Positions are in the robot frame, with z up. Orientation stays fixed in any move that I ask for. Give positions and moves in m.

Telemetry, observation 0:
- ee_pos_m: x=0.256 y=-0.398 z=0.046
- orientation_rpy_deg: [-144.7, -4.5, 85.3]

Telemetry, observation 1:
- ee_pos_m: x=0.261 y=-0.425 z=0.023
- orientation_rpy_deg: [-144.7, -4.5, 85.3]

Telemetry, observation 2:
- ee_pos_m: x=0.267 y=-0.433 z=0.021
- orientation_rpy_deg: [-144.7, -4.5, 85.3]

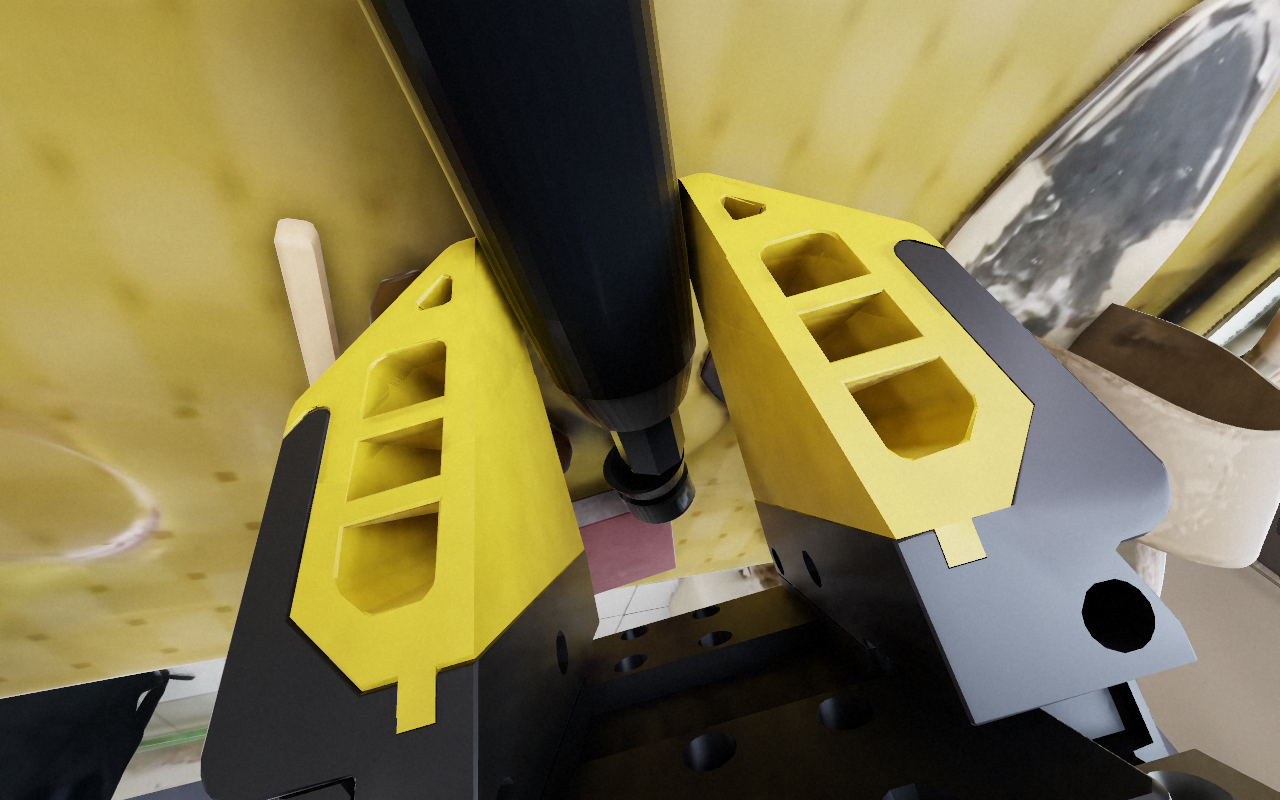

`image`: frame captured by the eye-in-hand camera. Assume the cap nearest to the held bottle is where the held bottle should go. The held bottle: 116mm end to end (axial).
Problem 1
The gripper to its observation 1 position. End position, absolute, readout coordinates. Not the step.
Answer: x=0.261 y=-0.425 z=0.023
